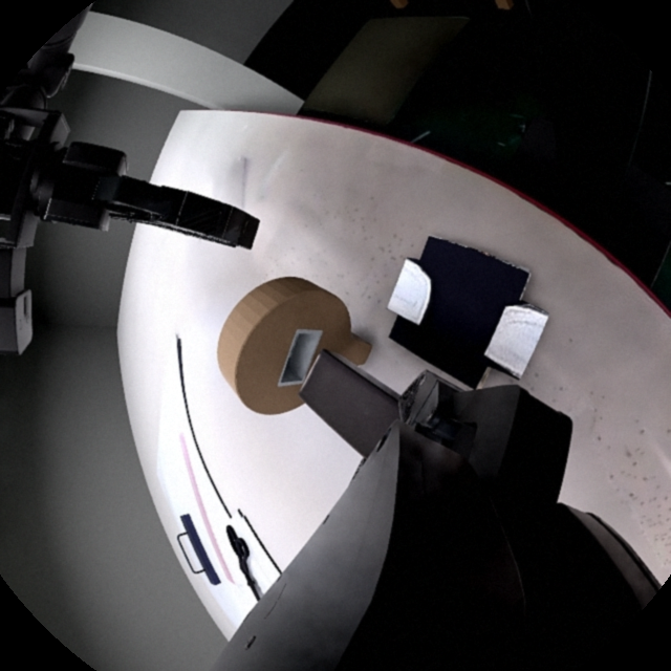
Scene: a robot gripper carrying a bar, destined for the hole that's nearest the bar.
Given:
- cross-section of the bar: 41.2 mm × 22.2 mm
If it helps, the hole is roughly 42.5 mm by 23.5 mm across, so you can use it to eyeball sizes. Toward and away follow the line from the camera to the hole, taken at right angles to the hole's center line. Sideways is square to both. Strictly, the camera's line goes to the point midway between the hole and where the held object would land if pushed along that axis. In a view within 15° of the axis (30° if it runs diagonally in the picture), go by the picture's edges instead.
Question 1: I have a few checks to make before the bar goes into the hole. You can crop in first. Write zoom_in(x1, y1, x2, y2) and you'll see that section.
zoom_in(230, 290, 420, 480)
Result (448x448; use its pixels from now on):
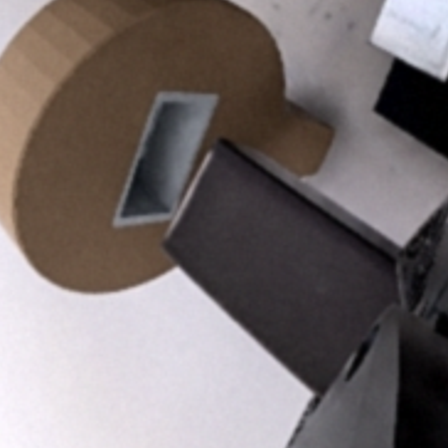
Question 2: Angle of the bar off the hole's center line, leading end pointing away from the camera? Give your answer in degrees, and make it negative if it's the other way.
7
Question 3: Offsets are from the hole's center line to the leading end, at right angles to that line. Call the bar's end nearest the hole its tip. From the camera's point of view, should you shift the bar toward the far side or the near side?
The near side
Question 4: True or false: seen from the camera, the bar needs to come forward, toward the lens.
True
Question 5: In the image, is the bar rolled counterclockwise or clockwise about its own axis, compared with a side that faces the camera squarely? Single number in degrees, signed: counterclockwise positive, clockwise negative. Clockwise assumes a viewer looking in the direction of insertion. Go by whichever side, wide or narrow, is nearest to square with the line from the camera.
17
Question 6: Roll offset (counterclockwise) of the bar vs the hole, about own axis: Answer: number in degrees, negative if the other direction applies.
-13
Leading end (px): (209, 198)
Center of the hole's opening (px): (165, 161)
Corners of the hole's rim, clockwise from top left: (159, 101), (212, 103), (171, 212), (118, 218)
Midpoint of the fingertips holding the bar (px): (398, 344)
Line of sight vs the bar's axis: 49°
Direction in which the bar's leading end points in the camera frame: [-0.62, -0.39, 0.68]
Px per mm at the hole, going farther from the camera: 1.9
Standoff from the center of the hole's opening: 16 mm
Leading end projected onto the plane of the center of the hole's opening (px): (179, 173)
